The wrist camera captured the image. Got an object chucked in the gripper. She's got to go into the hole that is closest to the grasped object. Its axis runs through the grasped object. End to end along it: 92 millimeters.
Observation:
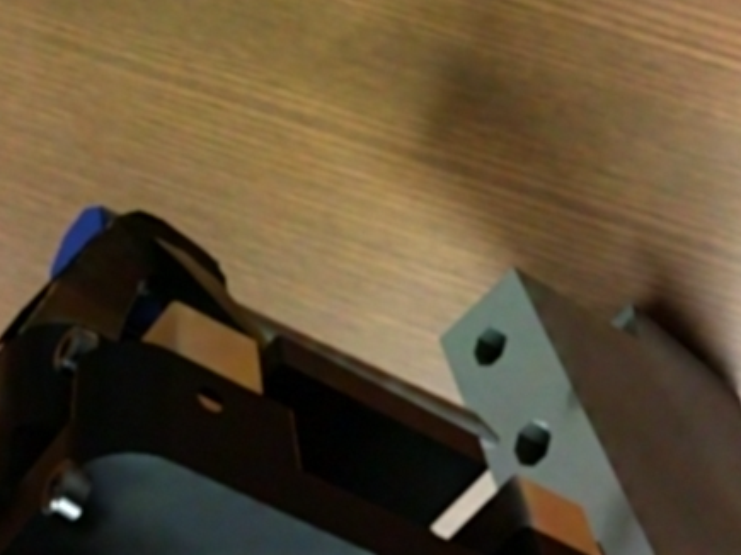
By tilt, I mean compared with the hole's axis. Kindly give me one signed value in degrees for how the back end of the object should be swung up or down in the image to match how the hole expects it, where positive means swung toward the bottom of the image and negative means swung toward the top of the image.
-2°
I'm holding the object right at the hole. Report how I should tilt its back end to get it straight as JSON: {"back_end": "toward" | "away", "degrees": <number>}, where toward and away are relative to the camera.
{"back_end": "toward", "degrees": 3}
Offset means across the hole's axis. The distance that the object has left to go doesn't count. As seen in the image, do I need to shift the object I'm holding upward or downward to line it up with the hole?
upward
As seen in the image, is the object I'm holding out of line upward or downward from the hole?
downward
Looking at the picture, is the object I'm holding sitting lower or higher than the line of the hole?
lower
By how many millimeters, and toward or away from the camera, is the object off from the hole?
4 mm toward the camera.
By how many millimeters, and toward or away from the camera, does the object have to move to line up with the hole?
4 mm away from the camera.
